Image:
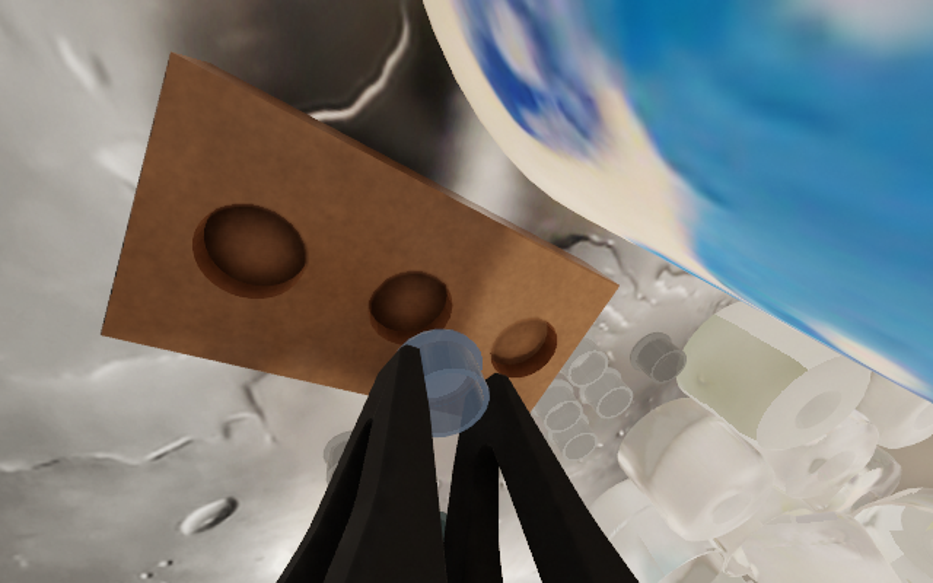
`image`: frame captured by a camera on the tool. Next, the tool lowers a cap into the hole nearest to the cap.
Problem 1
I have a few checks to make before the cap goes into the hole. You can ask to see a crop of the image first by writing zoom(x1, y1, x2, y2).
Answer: zoom(270, 220, 500, 450)
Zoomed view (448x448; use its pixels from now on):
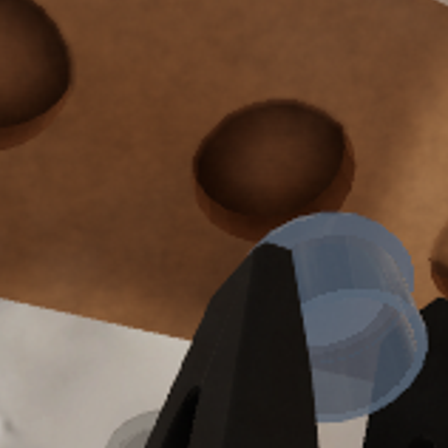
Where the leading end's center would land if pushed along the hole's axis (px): x=292, y=187
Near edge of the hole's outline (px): x=254, y=102
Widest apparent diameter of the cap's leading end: 183 px
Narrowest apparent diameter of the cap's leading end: 143 px
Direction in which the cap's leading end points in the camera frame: [-0.25, -0.44, 0.87]
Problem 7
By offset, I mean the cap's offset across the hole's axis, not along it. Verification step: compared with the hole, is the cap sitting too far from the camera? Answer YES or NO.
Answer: YES
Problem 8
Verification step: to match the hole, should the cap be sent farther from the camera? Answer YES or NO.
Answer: NO
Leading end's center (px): x=323, y=286
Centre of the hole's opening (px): x=276, y=174
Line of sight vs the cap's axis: 39°
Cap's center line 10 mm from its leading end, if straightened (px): x=340, y=340
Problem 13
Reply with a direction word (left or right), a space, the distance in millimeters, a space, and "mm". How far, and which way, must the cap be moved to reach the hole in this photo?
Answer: left 2 mm
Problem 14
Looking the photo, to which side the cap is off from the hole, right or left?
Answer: Right
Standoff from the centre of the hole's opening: 25 mm
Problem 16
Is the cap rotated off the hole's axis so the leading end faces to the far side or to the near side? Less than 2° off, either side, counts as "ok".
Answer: ok
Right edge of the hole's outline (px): x=354, y=150
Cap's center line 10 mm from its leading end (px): x=339, y=340
